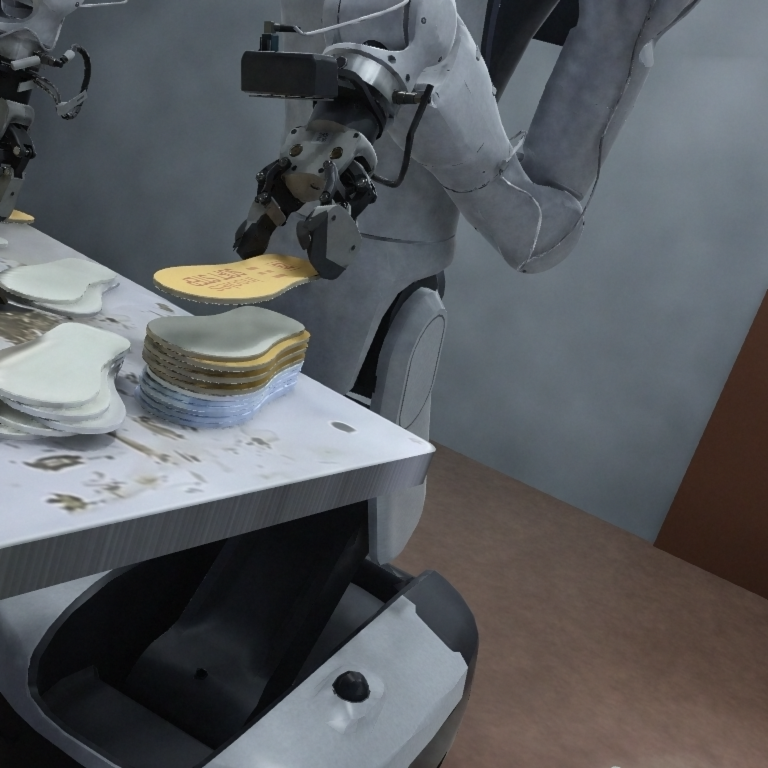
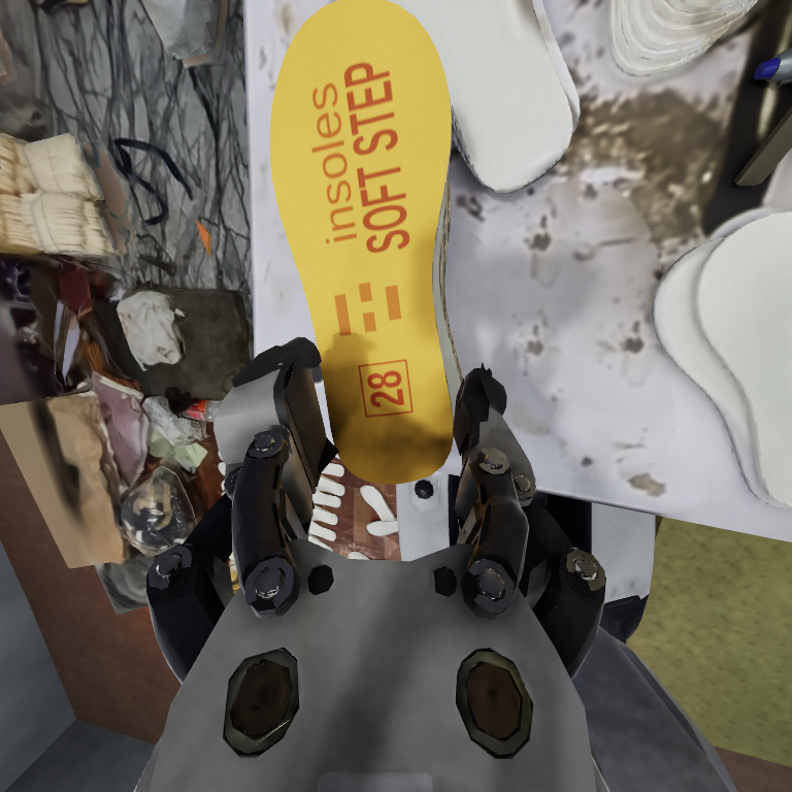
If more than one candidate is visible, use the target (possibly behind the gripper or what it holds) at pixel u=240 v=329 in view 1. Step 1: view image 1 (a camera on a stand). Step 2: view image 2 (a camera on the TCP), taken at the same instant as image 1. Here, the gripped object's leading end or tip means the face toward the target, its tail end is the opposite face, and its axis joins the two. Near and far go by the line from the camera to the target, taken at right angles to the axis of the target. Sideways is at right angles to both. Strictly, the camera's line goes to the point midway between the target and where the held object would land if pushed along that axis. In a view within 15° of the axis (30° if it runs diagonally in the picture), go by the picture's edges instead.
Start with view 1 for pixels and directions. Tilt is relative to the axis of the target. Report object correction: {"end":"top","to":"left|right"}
{"end":"top","to":"right"}
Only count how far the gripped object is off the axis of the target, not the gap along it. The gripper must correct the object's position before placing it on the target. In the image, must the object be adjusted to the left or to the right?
To the right
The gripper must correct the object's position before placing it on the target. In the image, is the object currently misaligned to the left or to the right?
To the left
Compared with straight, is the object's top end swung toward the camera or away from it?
The top end is swung toward the camera.
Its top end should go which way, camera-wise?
Away from the camera.
